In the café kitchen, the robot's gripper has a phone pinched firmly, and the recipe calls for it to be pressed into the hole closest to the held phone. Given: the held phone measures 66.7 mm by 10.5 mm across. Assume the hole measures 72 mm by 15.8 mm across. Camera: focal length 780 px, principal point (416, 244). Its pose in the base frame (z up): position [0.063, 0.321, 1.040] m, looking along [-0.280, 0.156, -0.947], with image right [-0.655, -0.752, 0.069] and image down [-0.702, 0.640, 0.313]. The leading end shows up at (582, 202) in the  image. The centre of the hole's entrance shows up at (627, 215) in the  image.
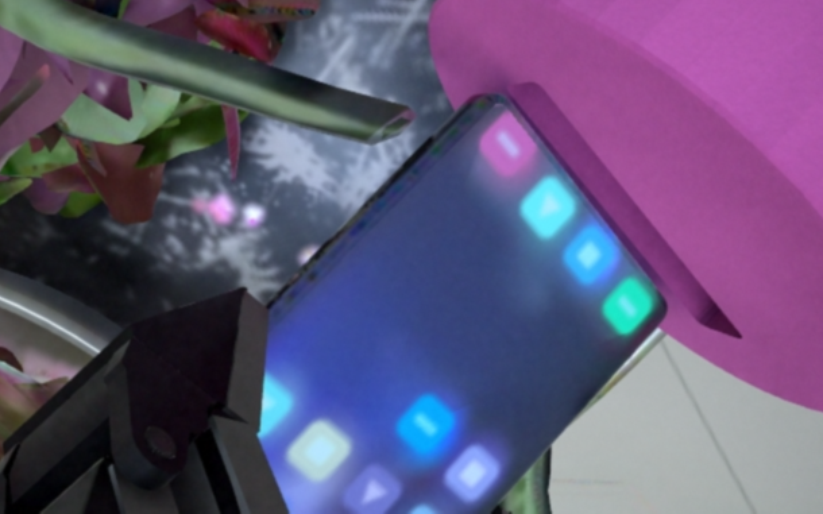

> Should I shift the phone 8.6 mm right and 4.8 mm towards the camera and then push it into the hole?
No. Turn the phone 5.4° counterclockwise, as seen from its tail end. Then make that move, and slide it straight in.

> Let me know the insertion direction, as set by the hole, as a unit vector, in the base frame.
[0.00, -0.96, -0.28]

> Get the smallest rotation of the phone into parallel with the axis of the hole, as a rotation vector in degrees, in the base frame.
[-1, 0, -1]

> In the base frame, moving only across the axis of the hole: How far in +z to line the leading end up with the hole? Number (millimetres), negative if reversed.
+7.6

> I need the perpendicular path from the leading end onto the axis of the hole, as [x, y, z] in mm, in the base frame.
[-5.9, -2.2, 7.6]

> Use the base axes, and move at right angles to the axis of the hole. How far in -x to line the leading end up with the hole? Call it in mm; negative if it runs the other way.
+5.9
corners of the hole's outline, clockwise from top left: (503, 86), (536, 80), (746, 341), (699, 324)
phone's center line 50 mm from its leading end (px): (420, 373)
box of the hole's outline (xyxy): [503, 80, 746, 341]
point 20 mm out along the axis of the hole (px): (561, 284)
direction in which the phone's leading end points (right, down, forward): [0.69, -0.71, 0.13]
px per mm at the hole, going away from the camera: 1.6
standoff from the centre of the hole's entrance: 2.8 mm
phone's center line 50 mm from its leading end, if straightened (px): (417, 370)
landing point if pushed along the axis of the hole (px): (591, 193)
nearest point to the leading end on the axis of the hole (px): (617, 225)
